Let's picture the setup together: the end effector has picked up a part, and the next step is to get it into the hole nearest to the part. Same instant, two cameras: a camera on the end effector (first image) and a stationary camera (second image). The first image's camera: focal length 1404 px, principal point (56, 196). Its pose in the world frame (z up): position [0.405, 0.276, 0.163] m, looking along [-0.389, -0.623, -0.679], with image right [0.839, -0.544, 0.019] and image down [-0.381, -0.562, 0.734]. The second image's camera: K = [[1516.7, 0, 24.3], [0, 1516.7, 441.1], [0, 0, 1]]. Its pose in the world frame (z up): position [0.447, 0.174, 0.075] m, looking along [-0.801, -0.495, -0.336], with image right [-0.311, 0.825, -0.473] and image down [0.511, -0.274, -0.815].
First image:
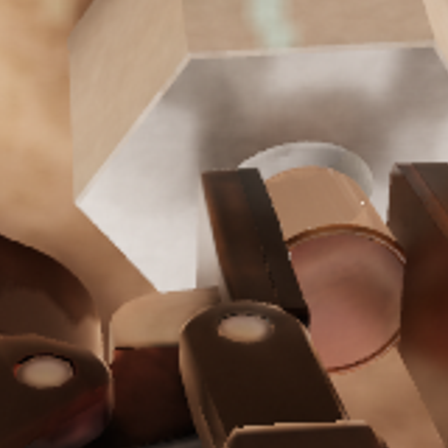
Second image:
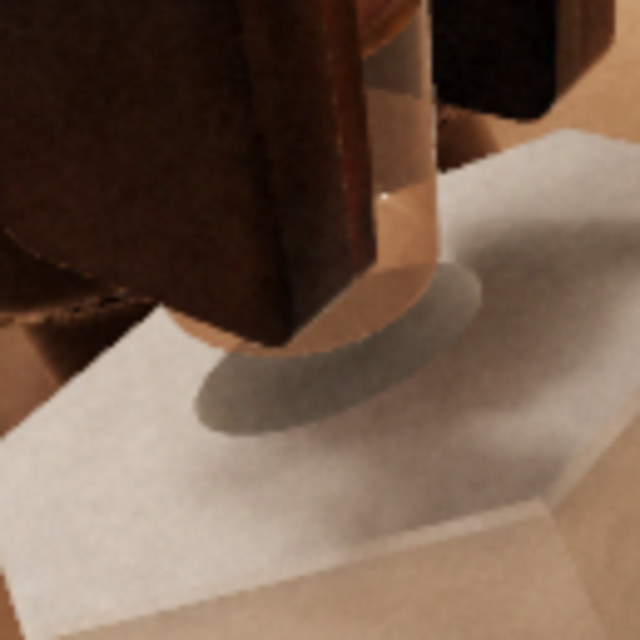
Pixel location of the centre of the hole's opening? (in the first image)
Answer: (296, 194)

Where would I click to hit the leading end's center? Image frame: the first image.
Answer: (301, 227)

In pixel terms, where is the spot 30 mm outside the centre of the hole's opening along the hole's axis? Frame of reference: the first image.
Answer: (330, 381)

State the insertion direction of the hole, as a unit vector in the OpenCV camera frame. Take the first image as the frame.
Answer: [-0.02, -0.73, 0.68]

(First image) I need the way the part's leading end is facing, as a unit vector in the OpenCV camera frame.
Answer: [-0.03, -0.42, 0.91]

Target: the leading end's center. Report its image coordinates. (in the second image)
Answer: (296, 269)

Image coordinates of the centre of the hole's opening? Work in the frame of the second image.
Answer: (333, 345)

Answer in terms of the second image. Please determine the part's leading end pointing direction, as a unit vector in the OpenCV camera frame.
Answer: [0.25, 0.73, 0.64]

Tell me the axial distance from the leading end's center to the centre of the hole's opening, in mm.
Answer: 5.8

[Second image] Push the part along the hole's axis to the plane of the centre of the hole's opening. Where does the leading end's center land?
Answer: (333, 345)

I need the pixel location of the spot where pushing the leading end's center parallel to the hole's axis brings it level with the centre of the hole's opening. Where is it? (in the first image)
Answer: (296, 194)

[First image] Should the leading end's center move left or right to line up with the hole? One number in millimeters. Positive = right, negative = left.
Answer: 0.0

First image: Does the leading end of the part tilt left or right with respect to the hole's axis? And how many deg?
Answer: 6° left

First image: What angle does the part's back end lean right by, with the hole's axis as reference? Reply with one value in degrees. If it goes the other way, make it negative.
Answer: 6

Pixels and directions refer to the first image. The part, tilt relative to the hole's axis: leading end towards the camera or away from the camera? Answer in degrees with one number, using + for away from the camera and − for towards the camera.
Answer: 22

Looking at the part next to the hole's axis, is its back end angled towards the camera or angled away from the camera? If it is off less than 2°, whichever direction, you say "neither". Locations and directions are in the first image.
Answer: Towards
